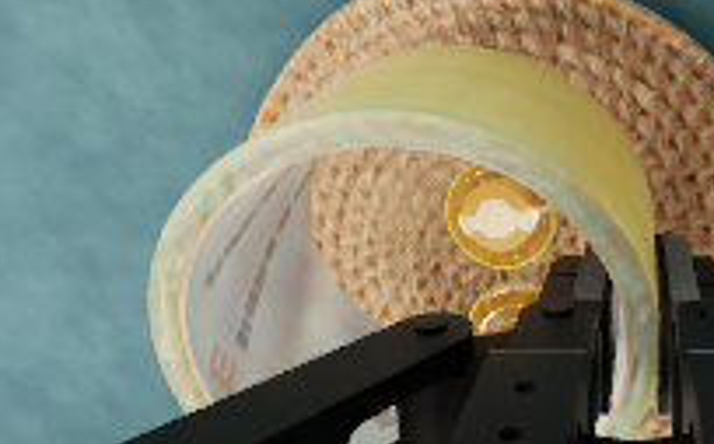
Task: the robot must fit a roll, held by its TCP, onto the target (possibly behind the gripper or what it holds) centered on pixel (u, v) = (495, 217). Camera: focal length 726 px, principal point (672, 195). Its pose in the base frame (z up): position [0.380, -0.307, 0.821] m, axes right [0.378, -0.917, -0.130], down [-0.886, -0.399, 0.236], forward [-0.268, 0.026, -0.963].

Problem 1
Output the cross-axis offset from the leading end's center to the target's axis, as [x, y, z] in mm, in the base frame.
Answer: [0.0, -2.0, 0.0]
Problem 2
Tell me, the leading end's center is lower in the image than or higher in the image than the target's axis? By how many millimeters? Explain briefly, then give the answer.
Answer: Leading end at (472, 226), target at (495, 217)
Gap along the axis ≈ 10.7 mm
Pushed straight on, it lands at (488, 214)
Its miss has a component of 2.8 px up in the image
Scale that way ≈ 3.7 px/mm
Offset = 2.8 / 3.7 = 0.8 mm
=> higher, 0.8 mm
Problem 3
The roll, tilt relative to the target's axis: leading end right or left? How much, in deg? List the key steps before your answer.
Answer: Leading end at (472, 226)
30 mm back along its center line: (443, 287)
If it were straight, that would be at (415, 266)
The difference has a component of 24.1 px right
At about 4.57 px/mm, that's 24.1 / 4.57 = 5.3 mm
Its back end leans asin(5.3 / 30) = 10° that way, so its leading end points left
=> left, 10°
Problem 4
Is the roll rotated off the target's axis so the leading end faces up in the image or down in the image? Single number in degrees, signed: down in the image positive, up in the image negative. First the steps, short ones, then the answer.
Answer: Leading end at (472, 226)
30 mm back along its center line: (443, 287)
If it were straight, that would be at (415, 266)
The difference has a component of 21.4 px down in the image
At about 4.56 px/mm, that's 21.4 / 4.56 = 4.7 mm
Its back end leans asin(4.7 / 30) = 9° that way, so its leading end points up in the image
=> -9
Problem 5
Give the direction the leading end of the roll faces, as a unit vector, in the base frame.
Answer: [0.08, 0.22, -0.97]
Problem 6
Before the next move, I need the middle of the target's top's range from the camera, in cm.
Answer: 19.5 cm
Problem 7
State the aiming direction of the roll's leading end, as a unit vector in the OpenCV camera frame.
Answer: [-0.05, -0.39, 0.92]
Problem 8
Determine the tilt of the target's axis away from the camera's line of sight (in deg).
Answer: 26°
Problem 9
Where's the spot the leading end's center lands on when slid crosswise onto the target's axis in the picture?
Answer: (480, 229)
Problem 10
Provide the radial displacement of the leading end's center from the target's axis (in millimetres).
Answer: 2.0 mm
